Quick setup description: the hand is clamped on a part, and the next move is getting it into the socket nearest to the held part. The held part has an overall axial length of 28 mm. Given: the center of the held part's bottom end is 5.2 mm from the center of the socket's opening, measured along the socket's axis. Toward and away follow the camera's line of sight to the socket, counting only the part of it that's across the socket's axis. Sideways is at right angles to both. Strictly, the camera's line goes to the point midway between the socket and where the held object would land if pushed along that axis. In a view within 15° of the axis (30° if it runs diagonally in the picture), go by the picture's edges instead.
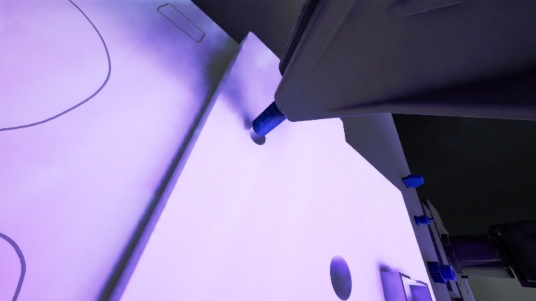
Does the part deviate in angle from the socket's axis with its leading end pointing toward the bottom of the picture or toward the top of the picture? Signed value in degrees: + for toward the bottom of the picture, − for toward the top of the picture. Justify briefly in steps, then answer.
Leading end at (259, 127)
10 mm back along its center line: (274, 115)
If it were straight, that would be at (275, 115)
The difference has a component of 1.5 px toward the top of the picture
At about 2.63 px/mm, that's 1.5 / 2.63 = 0.6 mm
Its back end leans asin(0.6 / 10) = 3° that way, so its leading end points toward the bottom of the picture
Final answer: +3
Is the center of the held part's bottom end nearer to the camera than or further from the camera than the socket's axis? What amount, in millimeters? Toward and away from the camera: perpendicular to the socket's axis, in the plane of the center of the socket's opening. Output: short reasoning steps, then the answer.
Leading end at (259, 127), socket at (258, 135)
Gap along the axis ≈ 5.2 mm
Pushed straight in, it lands at (252, 133)
Its miss has a component of 3.5 px nearer to the camera
Scale that way ≈ 1.49 px/mm
Offset = 3.5 / 1.49 = 2.3 mm
Final answer: Nearer, 2.3 mm
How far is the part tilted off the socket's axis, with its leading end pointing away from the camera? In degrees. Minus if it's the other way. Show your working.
Leading end at (259, 127)
10 mm back along its center line: (274, 115)
If it were straight, that would be at (275, 115)
The difference has a component of 0.7 px nearer to the camera
At about 1.44 px/mm, that's 0.7 / 1.44 = 0.5 mm
Its back end leans asin(0.5 / 10) = 3° that way, so its leading end points further from the camera
Final answer: +3
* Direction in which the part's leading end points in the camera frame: [-0.59, 0.40, 0.69]
